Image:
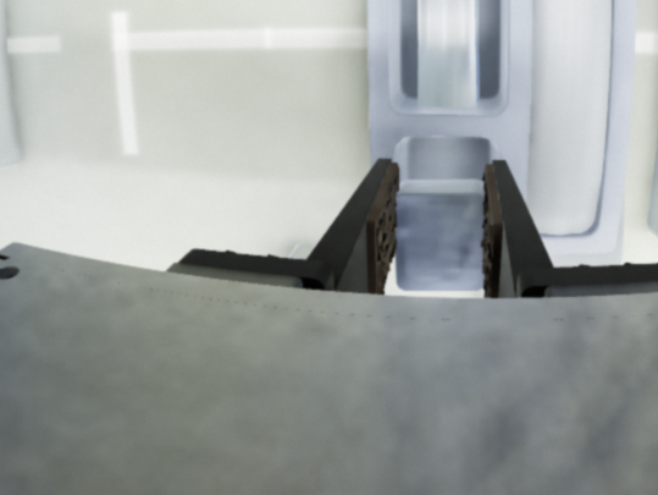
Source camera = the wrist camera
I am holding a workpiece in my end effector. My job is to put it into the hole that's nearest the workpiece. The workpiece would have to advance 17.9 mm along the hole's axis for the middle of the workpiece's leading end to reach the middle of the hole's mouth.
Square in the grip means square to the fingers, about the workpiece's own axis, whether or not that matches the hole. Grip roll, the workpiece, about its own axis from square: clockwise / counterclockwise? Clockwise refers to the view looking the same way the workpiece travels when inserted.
Counterclockwise
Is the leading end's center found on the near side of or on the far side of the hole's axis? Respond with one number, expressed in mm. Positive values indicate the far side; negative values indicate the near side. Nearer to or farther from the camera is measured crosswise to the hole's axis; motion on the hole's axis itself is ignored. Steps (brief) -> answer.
Leading end at (442,225), hole at (446,186)
Gap along the axis ≈ 17.9 mm
Pushed straight in, it lands at (444,204)
Its miss has a component of 18.2 px to the far side
Scale that way ≈ 2.62 px/mm
Offset = 18.2 / 2.62 = 6.9 mm
Answer: 6.9
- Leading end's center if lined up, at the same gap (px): (443,205)
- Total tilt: 4 deg
